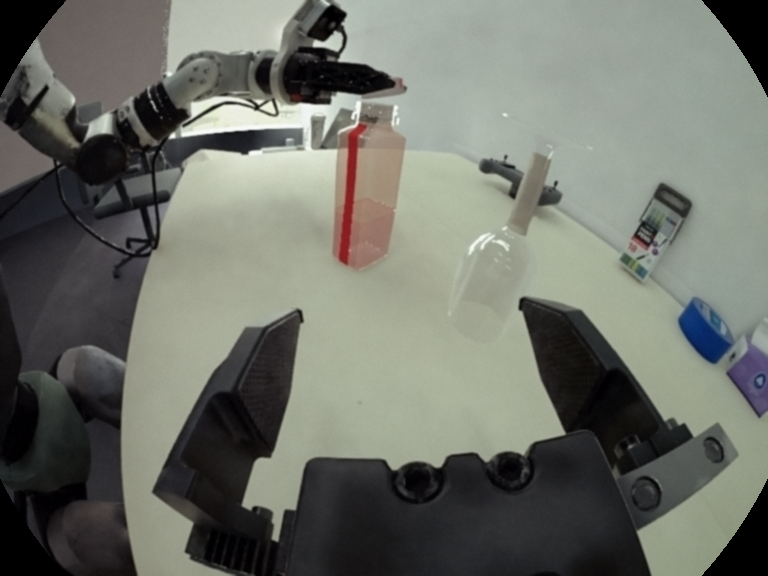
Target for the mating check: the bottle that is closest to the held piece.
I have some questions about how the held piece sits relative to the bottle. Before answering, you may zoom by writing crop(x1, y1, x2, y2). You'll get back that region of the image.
crop(330, 40, 430, 140)
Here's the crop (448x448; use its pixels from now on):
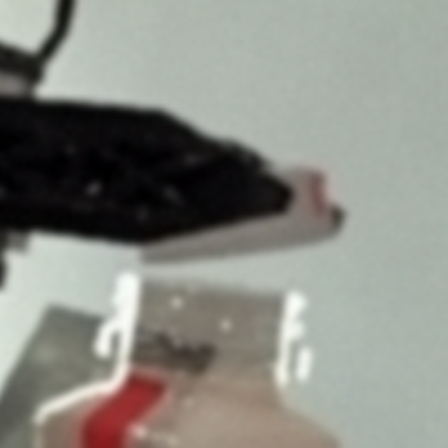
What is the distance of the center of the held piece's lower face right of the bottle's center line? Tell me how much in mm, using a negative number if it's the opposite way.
+3.7
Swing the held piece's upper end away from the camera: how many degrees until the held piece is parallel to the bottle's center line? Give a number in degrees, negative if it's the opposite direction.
-6.9
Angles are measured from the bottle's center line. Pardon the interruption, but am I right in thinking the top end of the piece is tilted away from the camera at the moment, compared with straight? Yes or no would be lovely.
Yes
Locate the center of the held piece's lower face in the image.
[237, 249]
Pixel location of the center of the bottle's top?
[213, 284]
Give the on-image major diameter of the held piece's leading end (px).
198 px
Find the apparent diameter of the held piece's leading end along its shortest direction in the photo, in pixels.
17 px
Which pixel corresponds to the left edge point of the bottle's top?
[124, 275]
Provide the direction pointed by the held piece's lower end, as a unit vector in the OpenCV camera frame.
[0.14, 0.84, 0.52]
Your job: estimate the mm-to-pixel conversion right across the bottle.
5.1
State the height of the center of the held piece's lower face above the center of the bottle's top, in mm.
7.7 mm
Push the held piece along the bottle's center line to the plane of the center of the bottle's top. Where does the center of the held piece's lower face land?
[232, 284]
